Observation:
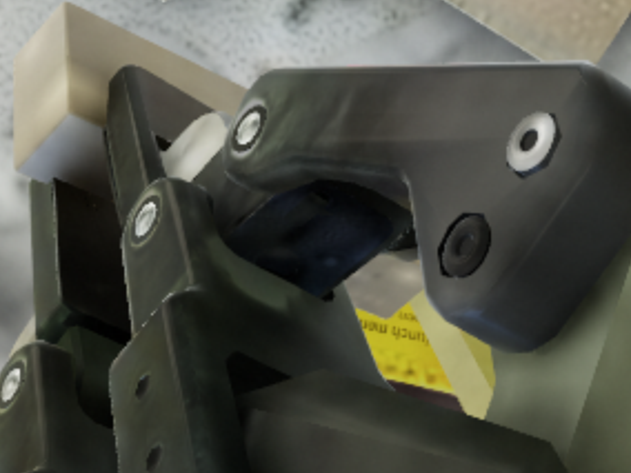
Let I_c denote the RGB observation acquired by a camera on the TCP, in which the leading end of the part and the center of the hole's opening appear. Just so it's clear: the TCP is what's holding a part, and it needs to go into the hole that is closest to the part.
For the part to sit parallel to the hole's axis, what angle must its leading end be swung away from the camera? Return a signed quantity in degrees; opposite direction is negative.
-6

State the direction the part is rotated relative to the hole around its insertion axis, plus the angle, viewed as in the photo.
clockwise, 14°

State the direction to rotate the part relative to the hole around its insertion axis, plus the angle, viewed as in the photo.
counterclockwise, 14°

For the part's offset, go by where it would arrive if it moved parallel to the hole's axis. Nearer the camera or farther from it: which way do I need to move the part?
Farther from it.

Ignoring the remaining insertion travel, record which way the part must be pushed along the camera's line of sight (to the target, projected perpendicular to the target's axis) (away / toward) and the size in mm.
Away, 1.7 mm

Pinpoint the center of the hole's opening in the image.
(502, 335)

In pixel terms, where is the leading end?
(399, 242)

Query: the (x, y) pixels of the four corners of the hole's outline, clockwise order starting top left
(499, 262), (555, 350), (505, 414), (454, 322)

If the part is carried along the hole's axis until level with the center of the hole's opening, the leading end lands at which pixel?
(522, 295)

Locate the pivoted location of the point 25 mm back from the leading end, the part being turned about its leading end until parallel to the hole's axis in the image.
(286, 192)
